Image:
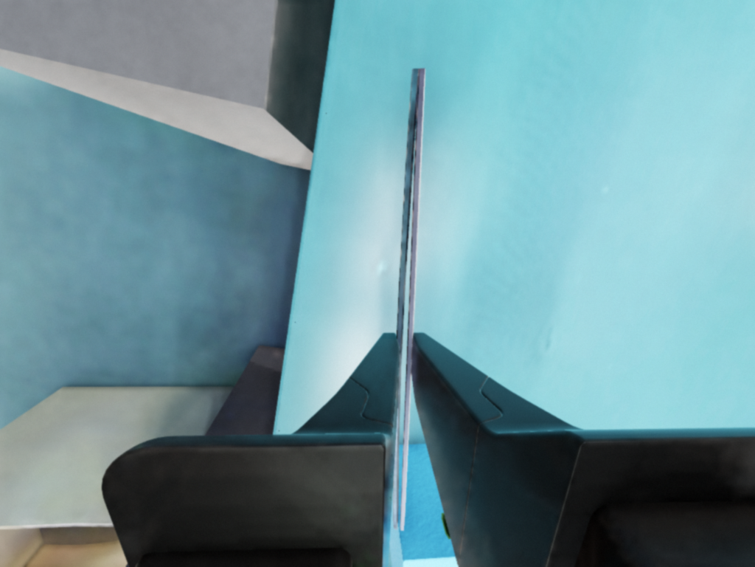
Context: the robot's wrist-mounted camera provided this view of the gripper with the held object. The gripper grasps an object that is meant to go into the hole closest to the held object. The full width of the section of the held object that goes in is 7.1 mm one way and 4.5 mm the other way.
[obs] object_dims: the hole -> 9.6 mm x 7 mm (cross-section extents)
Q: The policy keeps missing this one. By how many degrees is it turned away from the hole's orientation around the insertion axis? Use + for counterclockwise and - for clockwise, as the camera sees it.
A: -13°

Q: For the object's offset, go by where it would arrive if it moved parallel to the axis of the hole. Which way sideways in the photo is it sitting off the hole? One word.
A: left

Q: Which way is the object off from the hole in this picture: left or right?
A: left

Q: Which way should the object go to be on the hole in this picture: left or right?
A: right

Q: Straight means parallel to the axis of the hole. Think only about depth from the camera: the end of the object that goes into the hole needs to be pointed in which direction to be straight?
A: Toward the camera

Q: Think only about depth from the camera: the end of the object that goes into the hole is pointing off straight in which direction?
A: Away from the camera

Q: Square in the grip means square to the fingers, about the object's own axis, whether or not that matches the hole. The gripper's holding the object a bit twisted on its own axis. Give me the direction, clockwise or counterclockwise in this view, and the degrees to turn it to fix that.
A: Counterclockwise, 11°

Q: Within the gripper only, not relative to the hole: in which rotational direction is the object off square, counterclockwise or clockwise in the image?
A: Clockwise

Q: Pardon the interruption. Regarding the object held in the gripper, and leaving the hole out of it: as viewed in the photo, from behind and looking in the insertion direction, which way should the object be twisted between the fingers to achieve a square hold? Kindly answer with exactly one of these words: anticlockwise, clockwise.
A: anticlockwise

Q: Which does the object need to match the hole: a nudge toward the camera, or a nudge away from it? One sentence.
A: It needs a nudge away from the camera.
